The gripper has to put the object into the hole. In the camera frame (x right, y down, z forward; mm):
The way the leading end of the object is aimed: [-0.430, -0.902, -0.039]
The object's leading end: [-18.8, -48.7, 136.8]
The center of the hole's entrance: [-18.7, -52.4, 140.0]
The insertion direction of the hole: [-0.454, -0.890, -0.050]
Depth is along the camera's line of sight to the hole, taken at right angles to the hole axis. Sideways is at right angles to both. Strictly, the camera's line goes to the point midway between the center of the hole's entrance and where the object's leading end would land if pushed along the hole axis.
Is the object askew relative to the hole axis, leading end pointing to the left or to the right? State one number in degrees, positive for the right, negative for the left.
2
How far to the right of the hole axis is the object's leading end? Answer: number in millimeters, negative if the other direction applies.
-2
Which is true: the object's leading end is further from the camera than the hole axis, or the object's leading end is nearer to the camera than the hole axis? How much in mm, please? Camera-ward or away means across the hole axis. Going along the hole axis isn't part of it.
nearer, 3 mm
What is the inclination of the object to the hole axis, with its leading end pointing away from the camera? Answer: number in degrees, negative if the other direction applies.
1
